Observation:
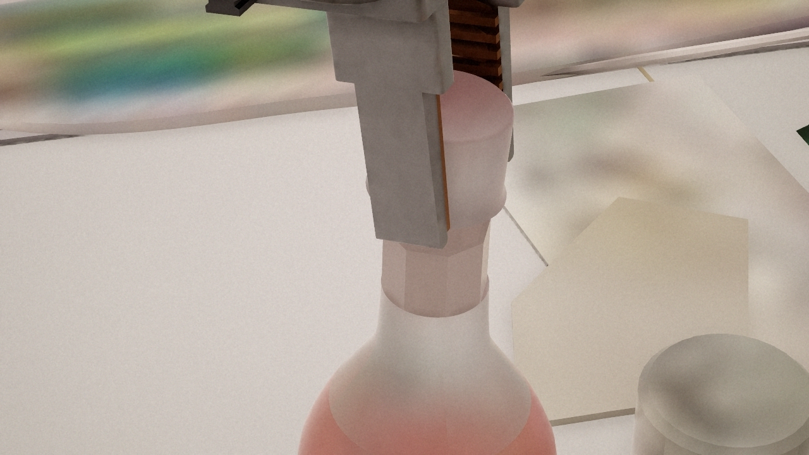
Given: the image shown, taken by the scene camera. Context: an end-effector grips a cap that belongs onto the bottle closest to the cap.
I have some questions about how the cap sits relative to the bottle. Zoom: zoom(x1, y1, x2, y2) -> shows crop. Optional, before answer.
zoom(270, 30, 540, 300)
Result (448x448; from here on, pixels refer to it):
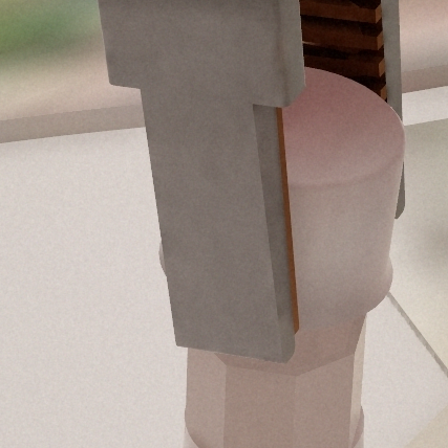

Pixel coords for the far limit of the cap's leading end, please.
(278, 196)

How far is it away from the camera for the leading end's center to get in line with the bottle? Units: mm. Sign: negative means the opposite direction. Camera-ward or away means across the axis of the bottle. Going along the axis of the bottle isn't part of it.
-2.2

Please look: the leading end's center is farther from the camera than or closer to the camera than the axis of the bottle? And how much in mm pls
Farther, 2.2 mm

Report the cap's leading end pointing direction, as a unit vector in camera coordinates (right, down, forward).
[-0.10, 0.81, 0.58]

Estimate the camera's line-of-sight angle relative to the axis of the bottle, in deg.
52°

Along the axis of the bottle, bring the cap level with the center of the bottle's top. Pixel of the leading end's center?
(273, 309)

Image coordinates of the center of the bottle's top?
(278, 319)

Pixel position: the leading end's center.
(276, 261)

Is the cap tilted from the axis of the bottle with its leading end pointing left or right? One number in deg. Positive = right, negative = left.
-4

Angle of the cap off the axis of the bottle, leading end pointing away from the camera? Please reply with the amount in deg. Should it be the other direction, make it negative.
-3

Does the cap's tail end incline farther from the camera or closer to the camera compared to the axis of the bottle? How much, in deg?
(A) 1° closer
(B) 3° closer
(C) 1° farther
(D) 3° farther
D

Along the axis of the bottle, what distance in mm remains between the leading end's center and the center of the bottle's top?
8.2 mm
